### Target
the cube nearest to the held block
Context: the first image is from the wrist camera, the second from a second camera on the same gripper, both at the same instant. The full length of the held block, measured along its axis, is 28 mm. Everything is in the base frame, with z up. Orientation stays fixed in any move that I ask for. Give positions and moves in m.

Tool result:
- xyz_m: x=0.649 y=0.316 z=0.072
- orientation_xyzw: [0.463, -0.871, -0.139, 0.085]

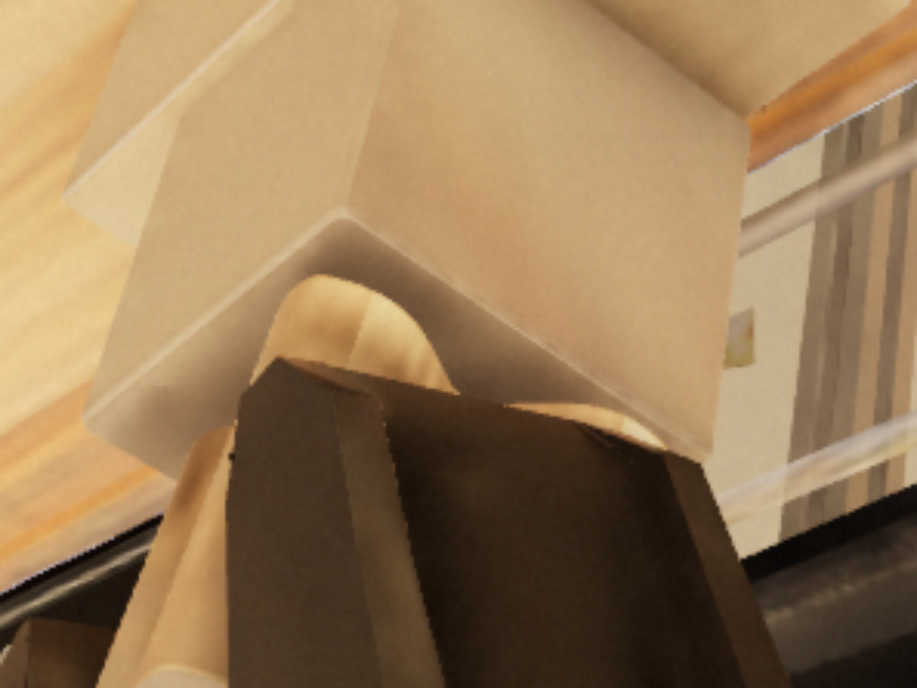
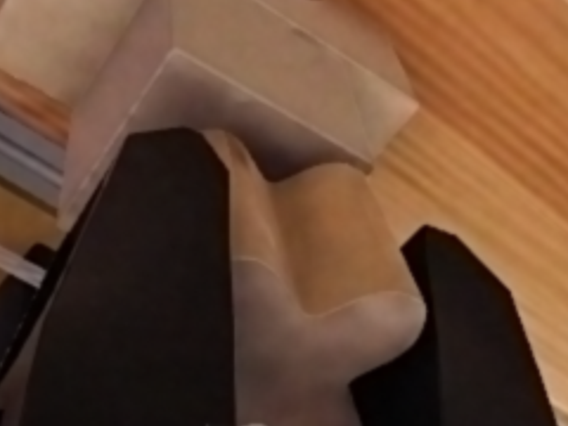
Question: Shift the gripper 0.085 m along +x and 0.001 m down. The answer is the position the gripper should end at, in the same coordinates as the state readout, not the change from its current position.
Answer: x=0.734 y=0.316 z=0.071
